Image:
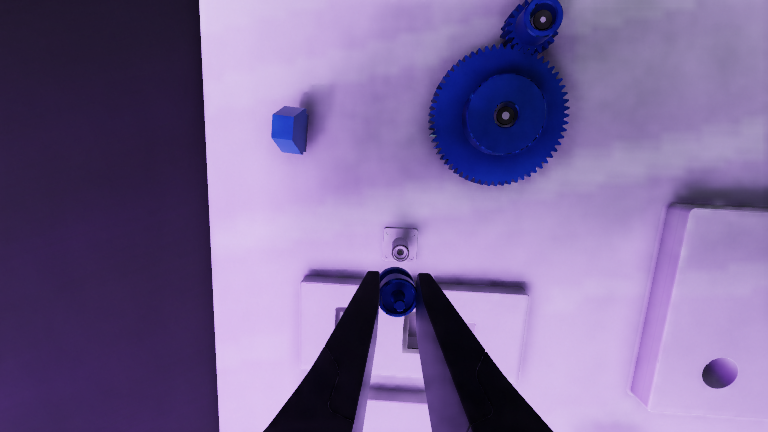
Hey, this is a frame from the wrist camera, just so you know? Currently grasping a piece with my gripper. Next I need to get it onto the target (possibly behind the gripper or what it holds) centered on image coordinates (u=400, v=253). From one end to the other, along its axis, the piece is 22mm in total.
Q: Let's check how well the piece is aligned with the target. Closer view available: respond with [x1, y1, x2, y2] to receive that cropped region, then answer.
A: [340, 220, 450, 330]
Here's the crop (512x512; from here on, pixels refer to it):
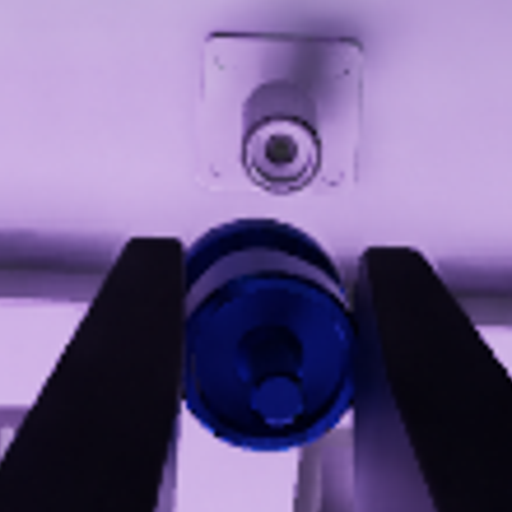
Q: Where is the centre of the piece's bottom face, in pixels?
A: (254, 302)
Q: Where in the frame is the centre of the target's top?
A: (281, 155)
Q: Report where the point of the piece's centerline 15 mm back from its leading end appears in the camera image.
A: (270, 363)
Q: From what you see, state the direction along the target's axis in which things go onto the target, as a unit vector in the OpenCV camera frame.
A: [0.04, -0.17, 0.98]
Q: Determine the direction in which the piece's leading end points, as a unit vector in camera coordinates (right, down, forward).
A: [-0.04, -0.09, 1.00]
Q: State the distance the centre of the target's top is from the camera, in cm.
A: 15.4 cm
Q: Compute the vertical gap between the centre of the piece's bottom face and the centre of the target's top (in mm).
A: 30.6
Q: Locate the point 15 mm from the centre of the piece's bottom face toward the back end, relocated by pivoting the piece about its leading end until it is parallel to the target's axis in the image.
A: (253, 381)
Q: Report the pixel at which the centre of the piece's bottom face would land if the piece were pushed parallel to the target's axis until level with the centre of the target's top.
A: (256, 187)
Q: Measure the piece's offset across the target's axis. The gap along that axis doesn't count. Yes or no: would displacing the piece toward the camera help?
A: Yes
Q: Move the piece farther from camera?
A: No
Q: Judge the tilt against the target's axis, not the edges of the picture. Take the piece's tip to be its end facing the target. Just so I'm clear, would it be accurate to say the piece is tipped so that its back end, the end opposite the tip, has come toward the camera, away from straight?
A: Yes
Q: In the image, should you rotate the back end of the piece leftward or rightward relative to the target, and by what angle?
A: Leftward, 4.7°
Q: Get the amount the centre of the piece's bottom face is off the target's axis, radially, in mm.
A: 4.2
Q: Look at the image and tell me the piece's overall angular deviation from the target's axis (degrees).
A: 6.8
